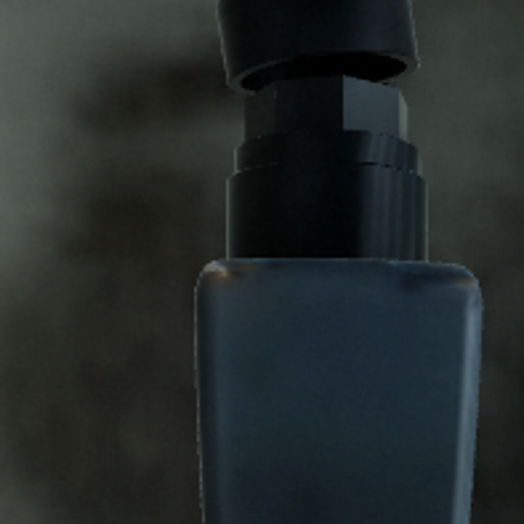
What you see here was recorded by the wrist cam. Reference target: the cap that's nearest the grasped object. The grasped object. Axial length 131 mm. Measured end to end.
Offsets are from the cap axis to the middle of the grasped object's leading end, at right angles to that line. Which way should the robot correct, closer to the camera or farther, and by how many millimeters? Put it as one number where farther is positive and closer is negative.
+4.0 mm
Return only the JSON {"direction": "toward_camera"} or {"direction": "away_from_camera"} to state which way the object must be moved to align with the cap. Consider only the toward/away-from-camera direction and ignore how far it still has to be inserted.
{"direction": "away_from_camera"}
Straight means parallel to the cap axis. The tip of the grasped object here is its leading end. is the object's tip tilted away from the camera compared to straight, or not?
yes
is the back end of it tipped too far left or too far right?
left
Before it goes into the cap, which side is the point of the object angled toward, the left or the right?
It's angled toward the right.
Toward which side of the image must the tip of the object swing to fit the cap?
Left
